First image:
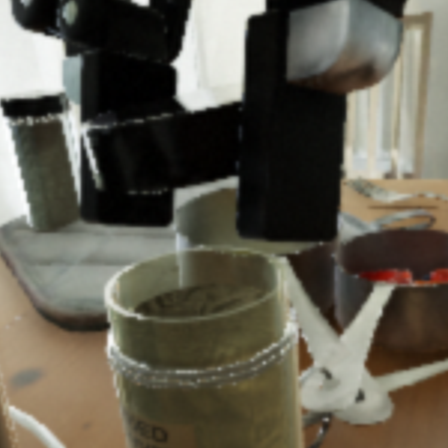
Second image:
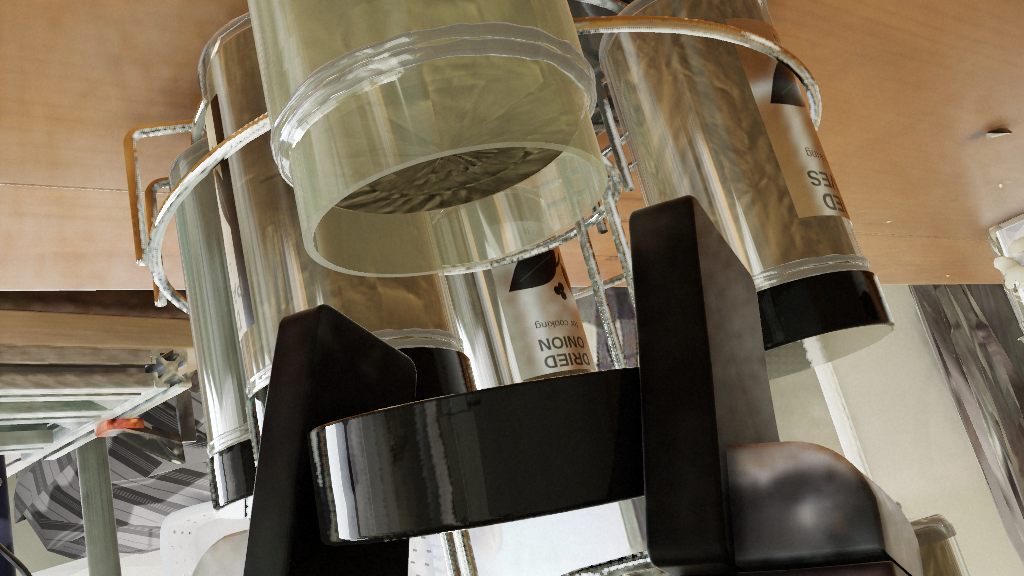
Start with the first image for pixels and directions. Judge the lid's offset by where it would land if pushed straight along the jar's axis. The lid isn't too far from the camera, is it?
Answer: Yes, it is.
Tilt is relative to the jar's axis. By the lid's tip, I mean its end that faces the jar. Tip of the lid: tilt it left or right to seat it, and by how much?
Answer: Left by 7°
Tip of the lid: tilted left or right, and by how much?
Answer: Right by 7°
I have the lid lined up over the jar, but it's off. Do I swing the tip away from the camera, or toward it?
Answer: Away from the camera.
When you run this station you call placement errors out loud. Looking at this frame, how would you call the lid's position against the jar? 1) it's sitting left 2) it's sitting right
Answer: 2
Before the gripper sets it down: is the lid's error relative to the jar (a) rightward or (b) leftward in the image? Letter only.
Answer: a
